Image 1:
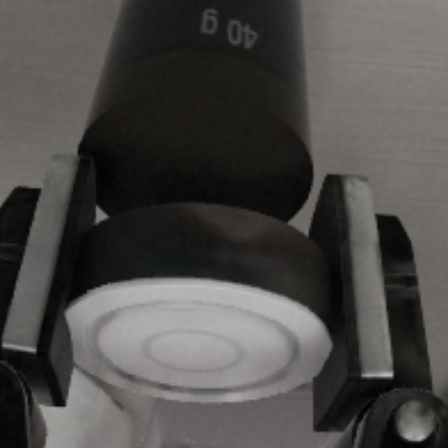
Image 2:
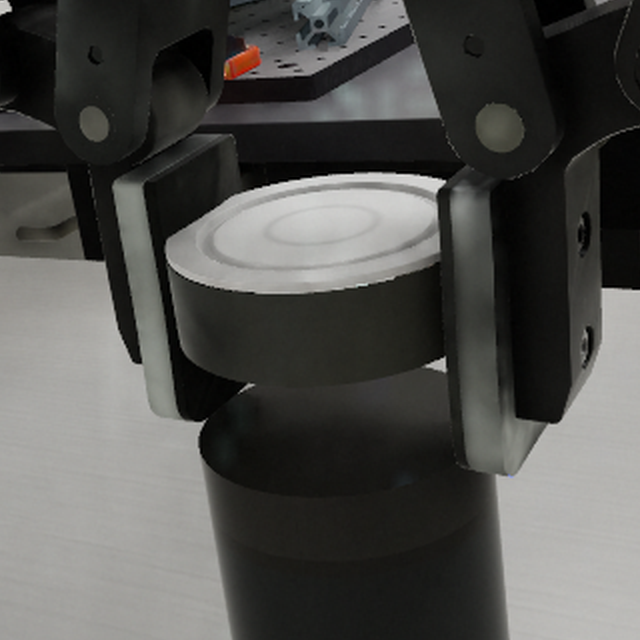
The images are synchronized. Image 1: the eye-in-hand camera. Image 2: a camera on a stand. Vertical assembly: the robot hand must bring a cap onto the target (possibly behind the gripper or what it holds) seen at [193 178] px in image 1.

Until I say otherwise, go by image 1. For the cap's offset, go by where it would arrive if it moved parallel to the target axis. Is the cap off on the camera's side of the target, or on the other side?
the other side
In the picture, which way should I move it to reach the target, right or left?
left
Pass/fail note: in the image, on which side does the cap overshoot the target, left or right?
Right
